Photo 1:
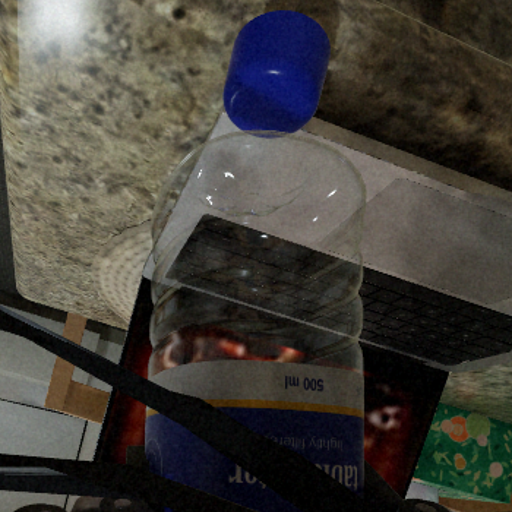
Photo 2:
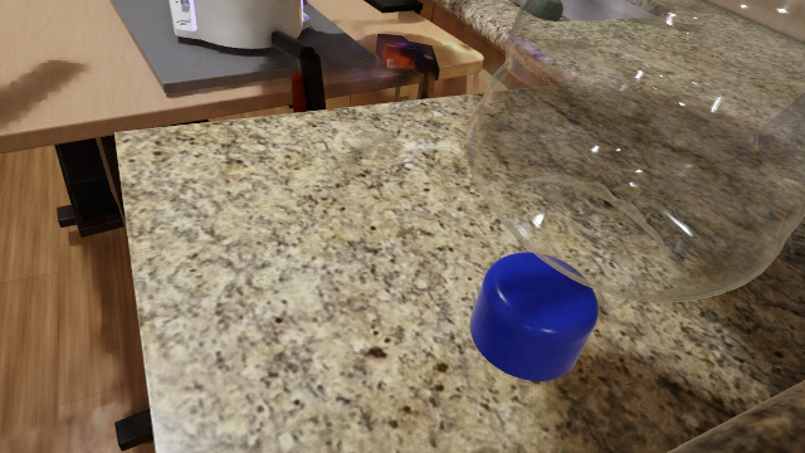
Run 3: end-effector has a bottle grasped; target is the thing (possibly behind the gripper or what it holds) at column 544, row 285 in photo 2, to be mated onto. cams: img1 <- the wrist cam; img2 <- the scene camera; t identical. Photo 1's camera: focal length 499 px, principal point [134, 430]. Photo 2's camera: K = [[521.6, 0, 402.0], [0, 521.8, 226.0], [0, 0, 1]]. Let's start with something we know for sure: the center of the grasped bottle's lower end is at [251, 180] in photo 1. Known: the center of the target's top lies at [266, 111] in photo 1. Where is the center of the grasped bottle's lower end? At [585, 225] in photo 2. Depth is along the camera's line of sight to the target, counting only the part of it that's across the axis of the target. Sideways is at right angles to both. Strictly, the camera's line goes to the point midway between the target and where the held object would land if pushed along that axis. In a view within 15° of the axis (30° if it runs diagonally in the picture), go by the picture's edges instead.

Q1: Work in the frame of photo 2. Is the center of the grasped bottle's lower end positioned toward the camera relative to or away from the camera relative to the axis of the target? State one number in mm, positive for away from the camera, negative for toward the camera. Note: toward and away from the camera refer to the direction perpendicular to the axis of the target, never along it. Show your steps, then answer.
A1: Photo 2: leading end at [585, 225], target at [544, 285]
Photo 1: leading end at [251, 180], target at [266, 111]
Let g be the gap along the axis, d the offset away from photo 2's camera, and s the offset to the right in photo 2
s ≈ 3.0 mm
In photo 2 it looks 16.2 mm out along the axis: 0.74 g + 0.67 d - 0.01 s = 16.2
In photo 1 it looks 0.5 mm across the axis (right is positive): 0.94 d + 0.33 s = 0.5
Solving: g = 22.4 mm, d = -0.5 mm
Answer: -0.5
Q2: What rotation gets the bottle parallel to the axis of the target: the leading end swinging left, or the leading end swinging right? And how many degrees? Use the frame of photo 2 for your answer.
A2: Right, 6°
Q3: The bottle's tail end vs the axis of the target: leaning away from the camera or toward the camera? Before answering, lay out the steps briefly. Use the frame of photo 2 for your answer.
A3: If it were straight, the bottle would be seen about 56° from end-on
It's seen about 66° from end-on
Its tail end leans 66 - 56 = 10° away from the camera, so its leading end points toward the camera
Answer: Away
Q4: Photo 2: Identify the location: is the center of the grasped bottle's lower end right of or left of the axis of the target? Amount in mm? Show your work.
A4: Leading end at [585, 225], target at [544, 285]
Gap along the axis ≈ 22.2 mm
Pushed straight on, it lands at [555, 291]
Its miss has a component of 12.0 px right
Scale that way ≈ 4.06 px/mm
Offset = 12.0 / 4.06 = 3.0 mm
Answer: Right, 3.0 mm
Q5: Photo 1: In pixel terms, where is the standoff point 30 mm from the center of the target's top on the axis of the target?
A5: [246, 197]
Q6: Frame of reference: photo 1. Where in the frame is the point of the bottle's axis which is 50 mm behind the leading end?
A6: [248, 332]
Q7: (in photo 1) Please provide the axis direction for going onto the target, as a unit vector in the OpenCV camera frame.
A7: [0.24, -0.97, 0.09]
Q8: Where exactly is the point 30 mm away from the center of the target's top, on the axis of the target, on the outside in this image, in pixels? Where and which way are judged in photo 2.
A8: [585, 192]
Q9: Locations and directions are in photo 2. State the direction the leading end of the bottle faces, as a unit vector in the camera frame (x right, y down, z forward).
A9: [-0.30, 0.79, 0.53]
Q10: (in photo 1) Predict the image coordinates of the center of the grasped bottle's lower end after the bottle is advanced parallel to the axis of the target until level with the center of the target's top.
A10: [266, 118]
